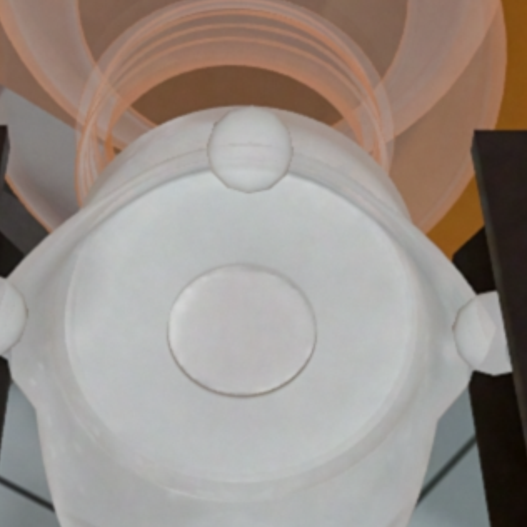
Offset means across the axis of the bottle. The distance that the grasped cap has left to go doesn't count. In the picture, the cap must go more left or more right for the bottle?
More left
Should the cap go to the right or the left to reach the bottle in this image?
The left
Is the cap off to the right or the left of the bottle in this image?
The right
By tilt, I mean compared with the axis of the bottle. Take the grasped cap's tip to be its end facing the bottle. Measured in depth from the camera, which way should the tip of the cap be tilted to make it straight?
Toward the camera
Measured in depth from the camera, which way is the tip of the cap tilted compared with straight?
Away from the camera
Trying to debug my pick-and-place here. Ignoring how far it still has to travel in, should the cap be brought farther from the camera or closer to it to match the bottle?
Closer
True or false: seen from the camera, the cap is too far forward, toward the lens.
False
